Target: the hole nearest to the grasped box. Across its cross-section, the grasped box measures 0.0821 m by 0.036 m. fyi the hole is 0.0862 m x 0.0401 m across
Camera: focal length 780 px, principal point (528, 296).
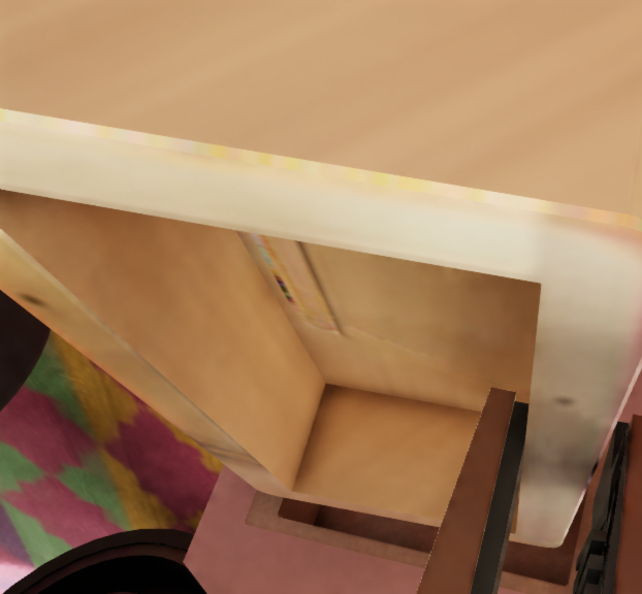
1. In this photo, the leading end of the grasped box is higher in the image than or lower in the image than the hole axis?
Higher
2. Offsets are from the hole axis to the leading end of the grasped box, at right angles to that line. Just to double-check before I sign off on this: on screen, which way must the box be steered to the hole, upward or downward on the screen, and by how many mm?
Downward, 3.5 mm
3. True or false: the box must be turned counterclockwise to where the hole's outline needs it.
False
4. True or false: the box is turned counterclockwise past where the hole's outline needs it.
True
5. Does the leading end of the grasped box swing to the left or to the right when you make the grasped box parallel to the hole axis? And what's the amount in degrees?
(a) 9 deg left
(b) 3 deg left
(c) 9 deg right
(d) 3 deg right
c
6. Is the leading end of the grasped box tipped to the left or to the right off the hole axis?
Left
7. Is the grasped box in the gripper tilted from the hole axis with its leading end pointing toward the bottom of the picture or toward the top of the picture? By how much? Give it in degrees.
Up, 2 deg
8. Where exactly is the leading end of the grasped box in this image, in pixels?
(424, 456)
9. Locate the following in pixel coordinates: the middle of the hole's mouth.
(436, 479)
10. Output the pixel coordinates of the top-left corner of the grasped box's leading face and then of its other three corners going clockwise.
(307, 371), (572, 419), (551, 549), (267, 494)
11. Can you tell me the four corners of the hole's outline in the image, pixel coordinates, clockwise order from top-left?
(324, 388), (597, 443), (567, 586), (276, 516)
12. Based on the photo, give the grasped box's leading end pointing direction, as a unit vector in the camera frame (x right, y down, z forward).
[-0.03, 0.44, 0.90]
